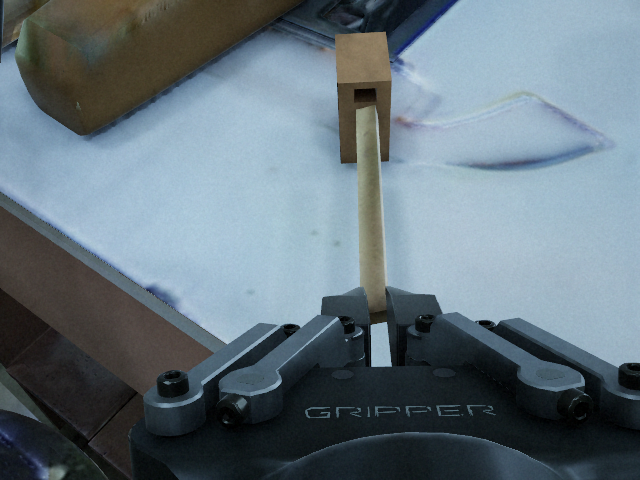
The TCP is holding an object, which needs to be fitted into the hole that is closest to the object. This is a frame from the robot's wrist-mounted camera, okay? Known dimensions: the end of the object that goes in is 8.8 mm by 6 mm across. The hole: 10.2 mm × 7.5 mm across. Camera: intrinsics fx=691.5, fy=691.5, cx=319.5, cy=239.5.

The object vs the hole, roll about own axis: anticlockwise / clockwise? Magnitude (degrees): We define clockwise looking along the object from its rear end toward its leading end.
14.5° anticlockwise
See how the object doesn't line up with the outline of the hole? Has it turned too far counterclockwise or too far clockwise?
counterclockwise
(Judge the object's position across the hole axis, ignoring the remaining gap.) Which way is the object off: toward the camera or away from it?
Away from the camera, 2.3 mm.
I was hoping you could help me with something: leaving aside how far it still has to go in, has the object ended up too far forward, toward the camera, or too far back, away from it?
back
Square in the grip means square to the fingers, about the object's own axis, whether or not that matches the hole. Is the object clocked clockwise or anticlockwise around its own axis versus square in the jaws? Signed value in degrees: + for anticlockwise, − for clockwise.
15.0
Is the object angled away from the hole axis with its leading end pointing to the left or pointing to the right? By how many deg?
1.4° right
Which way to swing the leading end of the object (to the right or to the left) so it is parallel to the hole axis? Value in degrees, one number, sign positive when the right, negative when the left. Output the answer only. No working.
-1.4
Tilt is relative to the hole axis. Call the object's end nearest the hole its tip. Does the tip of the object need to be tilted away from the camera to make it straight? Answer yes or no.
no
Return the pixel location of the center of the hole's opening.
(365,95)
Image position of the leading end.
(366,112)
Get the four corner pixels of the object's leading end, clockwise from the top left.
(355,109), (374,104), (378,115), (359,120)
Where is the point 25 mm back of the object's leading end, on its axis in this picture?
(368,148)
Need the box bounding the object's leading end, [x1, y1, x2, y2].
[355, 104, 378, 120]
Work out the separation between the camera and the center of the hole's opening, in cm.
31.1 cm
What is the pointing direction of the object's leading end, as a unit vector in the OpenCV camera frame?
[0.02, -0.72, 0.69]
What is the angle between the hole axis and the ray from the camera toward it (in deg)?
39.6
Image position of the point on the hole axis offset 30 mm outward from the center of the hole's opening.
(369,142)
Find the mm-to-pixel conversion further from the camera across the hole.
1.8
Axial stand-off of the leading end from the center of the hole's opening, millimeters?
8.7 mm
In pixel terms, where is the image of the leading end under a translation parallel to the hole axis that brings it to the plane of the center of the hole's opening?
(365,99)
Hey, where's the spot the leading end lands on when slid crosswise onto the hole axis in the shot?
(366,108)
